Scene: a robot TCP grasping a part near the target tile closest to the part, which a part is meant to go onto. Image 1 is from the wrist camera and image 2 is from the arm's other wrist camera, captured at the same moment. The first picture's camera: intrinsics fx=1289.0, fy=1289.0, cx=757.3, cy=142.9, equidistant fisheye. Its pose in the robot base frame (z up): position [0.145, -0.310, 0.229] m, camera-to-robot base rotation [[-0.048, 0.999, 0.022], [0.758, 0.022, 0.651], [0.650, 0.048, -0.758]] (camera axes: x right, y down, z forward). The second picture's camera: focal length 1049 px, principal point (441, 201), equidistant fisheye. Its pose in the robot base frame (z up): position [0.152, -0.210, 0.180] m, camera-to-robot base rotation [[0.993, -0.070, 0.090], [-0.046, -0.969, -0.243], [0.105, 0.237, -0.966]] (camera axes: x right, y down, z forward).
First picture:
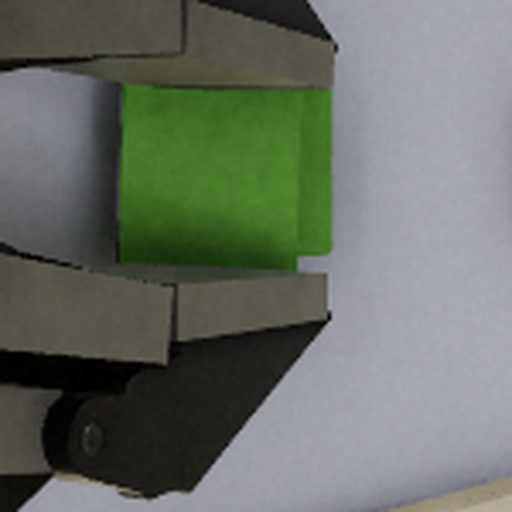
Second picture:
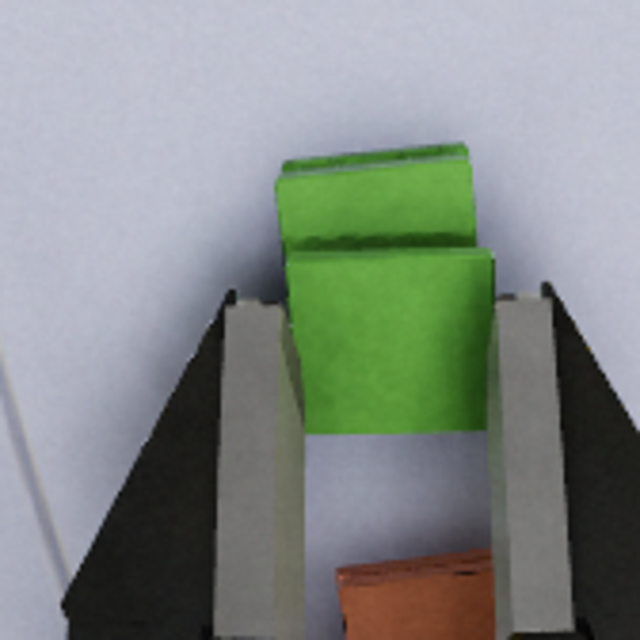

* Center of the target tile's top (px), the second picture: (382, 264)
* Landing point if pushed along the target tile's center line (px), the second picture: (391, 324)
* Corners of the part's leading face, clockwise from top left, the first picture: (121, 79), (298, 90), (293, 272), (115, 269)
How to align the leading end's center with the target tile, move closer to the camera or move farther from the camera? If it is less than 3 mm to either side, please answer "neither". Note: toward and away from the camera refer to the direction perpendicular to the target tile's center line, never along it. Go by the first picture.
Farther
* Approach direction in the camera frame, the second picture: [-0.10, -0.24, 0.97]
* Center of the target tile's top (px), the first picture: (252, 171)
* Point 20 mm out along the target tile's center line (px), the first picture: (299, 181)
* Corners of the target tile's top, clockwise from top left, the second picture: (272, 179), (472, 158), (486, 344), (296, 365)
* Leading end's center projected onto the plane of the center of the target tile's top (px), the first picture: (196, 175)
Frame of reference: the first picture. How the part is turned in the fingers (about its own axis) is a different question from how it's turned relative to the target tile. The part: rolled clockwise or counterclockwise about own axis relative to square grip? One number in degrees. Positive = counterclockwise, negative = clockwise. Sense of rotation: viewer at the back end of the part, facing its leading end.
0
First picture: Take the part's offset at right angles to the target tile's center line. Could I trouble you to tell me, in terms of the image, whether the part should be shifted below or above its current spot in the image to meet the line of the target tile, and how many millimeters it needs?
Above, 2.4 mm
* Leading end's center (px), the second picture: (393, 339)
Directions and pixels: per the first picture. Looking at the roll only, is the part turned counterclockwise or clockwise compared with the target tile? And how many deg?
Clockwise, 4°
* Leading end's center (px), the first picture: (207, 178)
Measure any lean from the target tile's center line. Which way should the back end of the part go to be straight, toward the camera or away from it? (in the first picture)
Away from the camera, by 8°.
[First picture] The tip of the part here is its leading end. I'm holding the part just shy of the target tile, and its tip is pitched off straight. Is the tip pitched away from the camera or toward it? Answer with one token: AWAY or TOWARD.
AWAY
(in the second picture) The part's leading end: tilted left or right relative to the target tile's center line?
Right
